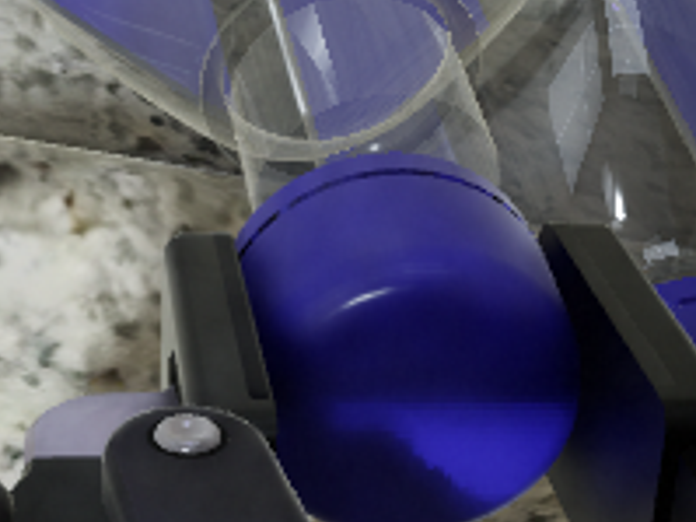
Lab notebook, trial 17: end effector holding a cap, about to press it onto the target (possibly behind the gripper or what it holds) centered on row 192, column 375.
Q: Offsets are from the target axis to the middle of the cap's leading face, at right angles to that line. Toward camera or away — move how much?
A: 3 mm away from the camera.

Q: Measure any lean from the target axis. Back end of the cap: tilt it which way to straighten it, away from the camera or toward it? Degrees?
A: Away from the camera, 12°

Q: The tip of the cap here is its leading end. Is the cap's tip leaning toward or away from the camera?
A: It's leaning away from the camera.

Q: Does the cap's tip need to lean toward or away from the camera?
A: It needs to lean toward the camera.

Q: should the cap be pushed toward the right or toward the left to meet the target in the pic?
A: toward the right

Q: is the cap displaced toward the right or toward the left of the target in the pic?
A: toward the left
